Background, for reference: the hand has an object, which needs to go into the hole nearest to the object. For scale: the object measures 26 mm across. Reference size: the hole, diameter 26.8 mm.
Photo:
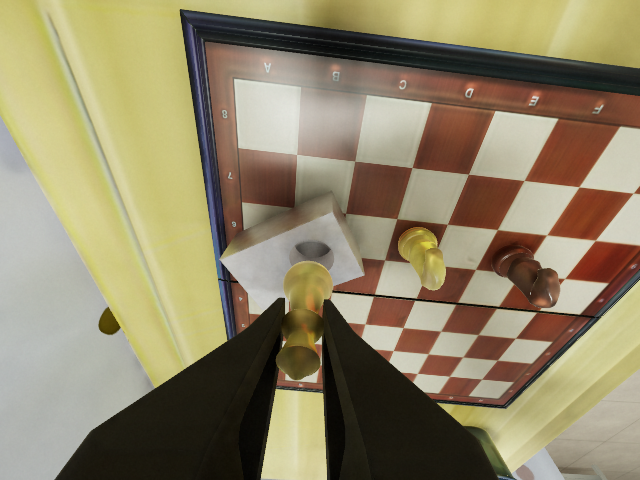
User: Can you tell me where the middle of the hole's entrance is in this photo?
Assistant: x=311, y=258

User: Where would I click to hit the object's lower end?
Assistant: x=308, y=279

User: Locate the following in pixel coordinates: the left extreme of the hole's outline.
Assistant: x=289, y=256

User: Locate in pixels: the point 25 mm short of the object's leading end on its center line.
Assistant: x=304, y=311

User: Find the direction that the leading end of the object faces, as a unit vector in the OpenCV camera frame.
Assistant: [0.03, -0.42, 0.91]

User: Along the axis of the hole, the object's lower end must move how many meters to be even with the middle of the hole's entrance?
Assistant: 0.017 m

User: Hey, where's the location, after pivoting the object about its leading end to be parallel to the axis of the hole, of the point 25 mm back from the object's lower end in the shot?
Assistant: x=304, y=316

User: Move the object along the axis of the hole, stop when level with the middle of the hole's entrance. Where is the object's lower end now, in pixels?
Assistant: x=310, y=261

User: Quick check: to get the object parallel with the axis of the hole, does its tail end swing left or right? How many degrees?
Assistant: 1 degree right

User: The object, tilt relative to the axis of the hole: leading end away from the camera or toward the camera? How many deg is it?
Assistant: 6 degrees away

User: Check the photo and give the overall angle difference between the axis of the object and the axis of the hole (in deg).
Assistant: 6
